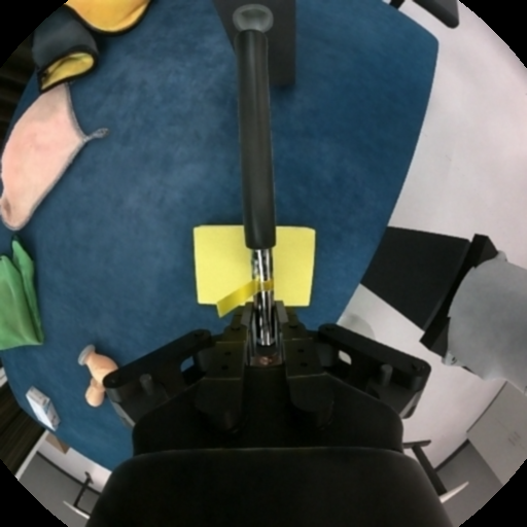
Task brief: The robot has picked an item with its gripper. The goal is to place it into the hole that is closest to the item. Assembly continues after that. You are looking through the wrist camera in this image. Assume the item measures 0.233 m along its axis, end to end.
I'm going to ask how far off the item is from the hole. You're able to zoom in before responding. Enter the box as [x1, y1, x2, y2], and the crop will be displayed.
[180, 0, 370, 190]
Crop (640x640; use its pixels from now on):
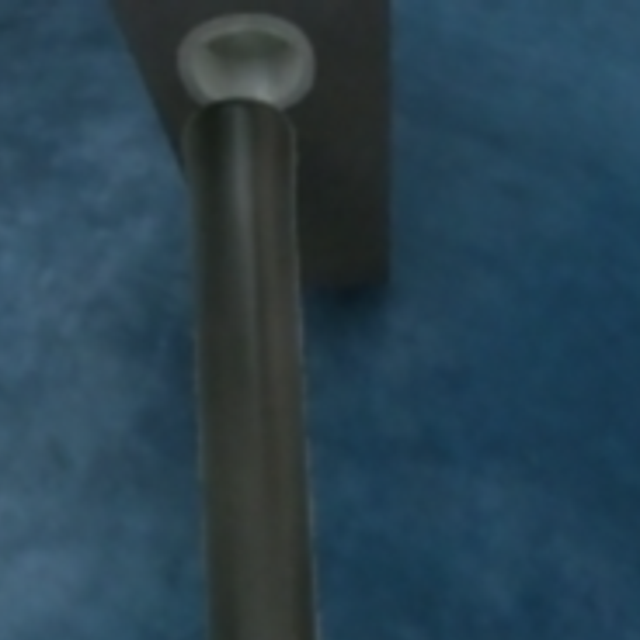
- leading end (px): (238, 129)
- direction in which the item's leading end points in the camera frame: [-0.05, -0.95, -0.31]
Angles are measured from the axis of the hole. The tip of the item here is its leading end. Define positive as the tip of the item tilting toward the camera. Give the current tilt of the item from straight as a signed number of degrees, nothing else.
6
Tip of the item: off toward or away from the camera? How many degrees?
Toward, 6°
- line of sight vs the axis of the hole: 41 deg
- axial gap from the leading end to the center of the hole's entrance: 19.4 mm
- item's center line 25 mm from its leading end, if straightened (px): (242, 225)
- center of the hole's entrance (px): (246, 67)
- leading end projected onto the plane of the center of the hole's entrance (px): (236, 68)
